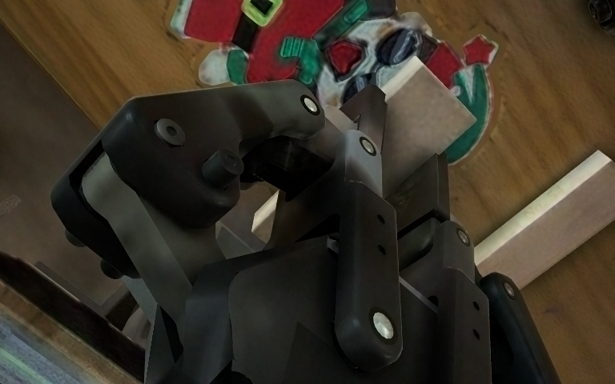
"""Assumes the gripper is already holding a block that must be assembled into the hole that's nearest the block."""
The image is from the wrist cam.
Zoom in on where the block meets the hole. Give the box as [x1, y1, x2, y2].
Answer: [180, 30, 530, 380]
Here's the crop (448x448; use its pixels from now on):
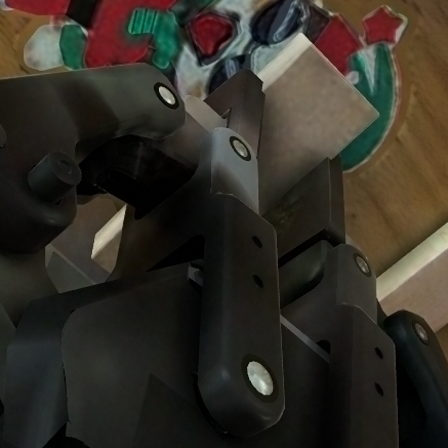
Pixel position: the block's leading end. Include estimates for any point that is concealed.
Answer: (126, 274)
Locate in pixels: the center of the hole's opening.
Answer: (84, 295)
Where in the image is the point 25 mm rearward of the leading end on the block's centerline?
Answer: (192, 212)
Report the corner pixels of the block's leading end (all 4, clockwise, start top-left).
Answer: (94, 234), (160, 289), (160, 316), (90, 258)
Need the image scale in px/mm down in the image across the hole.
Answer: 3.6
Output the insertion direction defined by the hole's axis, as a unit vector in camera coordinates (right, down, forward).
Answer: [-0.70, 0.65, 0.30]
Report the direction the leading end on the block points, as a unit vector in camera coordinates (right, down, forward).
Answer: [-0.69, 0.67, 0.28]
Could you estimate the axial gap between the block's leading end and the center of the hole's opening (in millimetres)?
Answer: 16
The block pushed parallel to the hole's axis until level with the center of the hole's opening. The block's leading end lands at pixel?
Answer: (88, 310)
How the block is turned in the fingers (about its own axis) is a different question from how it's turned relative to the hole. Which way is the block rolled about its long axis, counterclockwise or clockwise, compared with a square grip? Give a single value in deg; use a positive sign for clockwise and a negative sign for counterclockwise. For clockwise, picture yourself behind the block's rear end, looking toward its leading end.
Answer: +2
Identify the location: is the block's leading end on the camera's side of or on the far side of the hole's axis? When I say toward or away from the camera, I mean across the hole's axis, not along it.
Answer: camera's side
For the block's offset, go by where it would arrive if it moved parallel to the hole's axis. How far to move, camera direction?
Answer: 5 mm away from the camera.
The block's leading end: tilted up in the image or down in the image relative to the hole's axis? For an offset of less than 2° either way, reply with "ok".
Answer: ok
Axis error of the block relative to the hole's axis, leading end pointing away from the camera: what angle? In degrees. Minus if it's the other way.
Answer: -1
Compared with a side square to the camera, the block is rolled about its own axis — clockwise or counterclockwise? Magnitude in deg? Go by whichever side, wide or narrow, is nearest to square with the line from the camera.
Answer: 18° counterclockwise
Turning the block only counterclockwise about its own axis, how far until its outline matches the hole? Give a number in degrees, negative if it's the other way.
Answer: -3
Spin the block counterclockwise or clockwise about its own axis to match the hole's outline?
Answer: clockwise
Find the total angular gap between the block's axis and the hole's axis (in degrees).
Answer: 1
